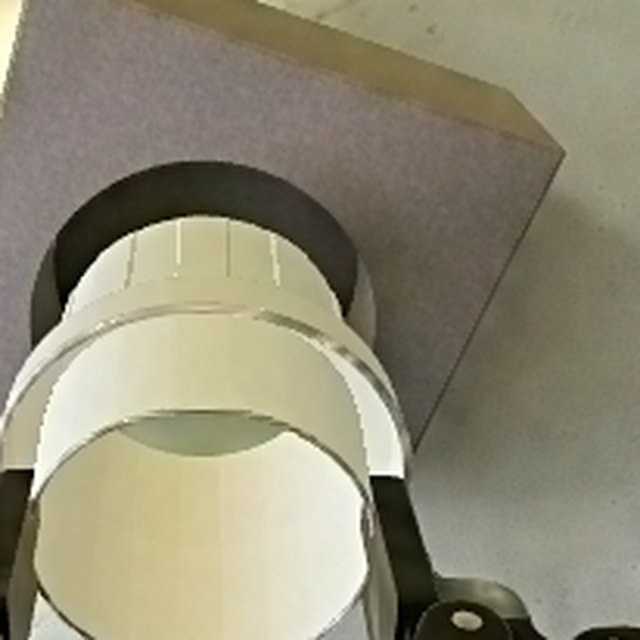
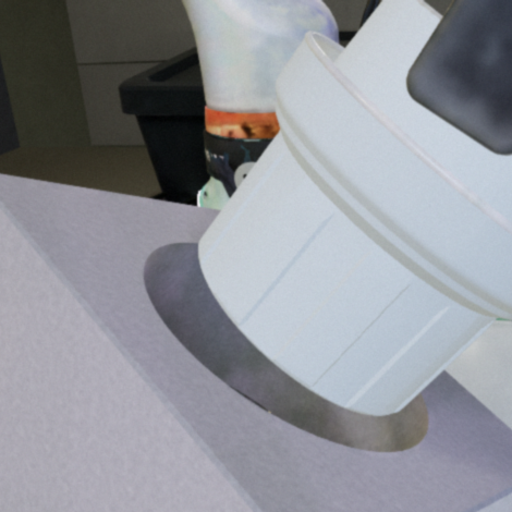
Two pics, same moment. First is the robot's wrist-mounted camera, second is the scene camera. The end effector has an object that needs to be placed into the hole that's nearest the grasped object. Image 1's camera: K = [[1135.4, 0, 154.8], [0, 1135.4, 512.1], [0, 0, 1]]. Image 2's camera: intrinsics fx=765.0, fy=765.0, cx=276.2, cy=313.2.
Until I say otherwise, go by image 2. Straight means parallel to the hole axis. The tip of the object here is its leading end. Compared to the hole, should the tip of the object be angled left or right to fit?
Right.
